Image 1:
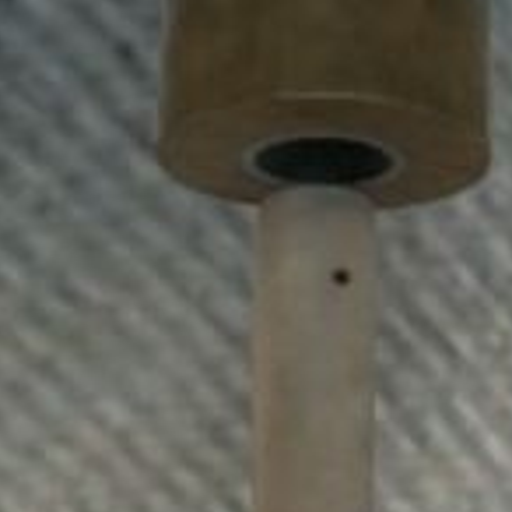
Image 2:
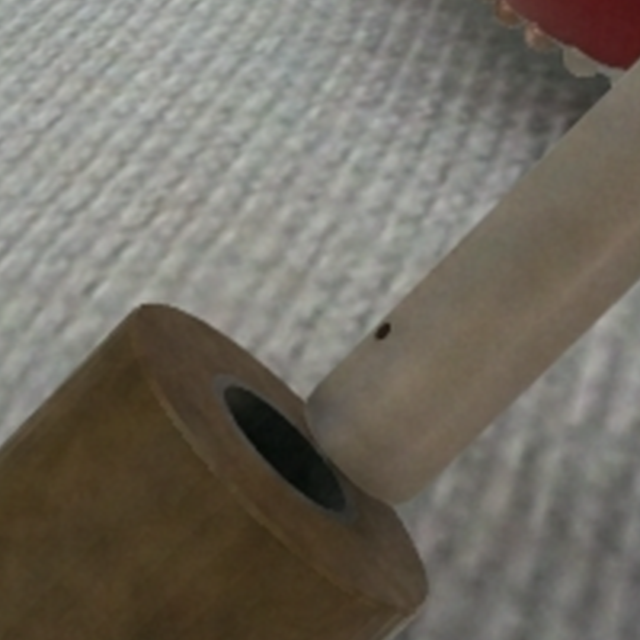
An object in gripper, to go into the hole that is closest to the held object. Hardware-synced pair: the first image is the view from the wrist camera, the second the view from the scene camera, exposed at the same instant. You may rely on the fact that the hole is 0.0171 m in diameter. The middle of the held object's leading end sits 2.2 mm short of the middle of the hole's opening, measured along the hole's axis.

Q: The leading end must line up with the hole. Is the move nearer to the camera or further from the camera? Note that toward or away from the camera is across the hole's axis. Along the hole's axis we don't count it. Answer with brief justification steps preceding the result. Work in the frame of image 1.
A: Image 1: leading end at (316, 198), hole at (323, 162)
Image 2: leading end at (346, 460), hole at (285, 446)
Let g be the gap along the axis, d the offset away from image 1's camera, and s the offset to the right in image 1
s ≈ -0.7 mm
In image 1 it looks 5.0 mm out along the axis: 0.93 g + 0.36 d = 5.0
In image 2 it looks 5.6 mm across the axis (down is positive): 0.61 d - 0.8 s = 5.6
Solving: g = 2.2 mm, d = 8.3 mm
=> nearer
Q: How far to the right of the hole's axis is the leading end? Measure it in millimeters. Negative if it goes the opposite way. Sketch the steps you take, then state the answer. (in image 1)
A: Leading end at (316, 198), hole at (323, 162)
Gap along the axis ≈ 2.2 mm
Pushed straight in, it lands at (317, 183)
Its miss has a component of 5.8 px to the left
Scale that way ≈ 7.91 px/mm
Offset = 5.8 / 7.91 = 0.7 mm
=> -0.7
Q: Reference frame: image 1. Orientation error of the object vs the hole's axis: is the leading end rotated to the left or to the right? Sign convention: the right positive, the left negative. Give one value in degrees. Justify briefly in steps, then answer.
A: Leading end at (316, 198)
30 mm back along its center line: (313, 418)
If it were straight, that would be at (311, 418)
The difference has a component of 2.4 px to the right
At about 7.85 px/mm, that's 2.4 / 7.85 = 0.3 mm
Its back end leans asin(0.3 / 30) = 1° that way, so its leading end points to the left
=> -1
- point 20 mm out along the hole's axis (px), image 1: (319, 312)
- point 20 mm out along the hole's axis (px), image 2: (425, 309)
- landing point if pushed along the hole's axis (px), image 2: (332, 474)
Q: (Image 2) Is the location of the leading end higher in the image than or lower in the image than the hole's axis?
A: lower
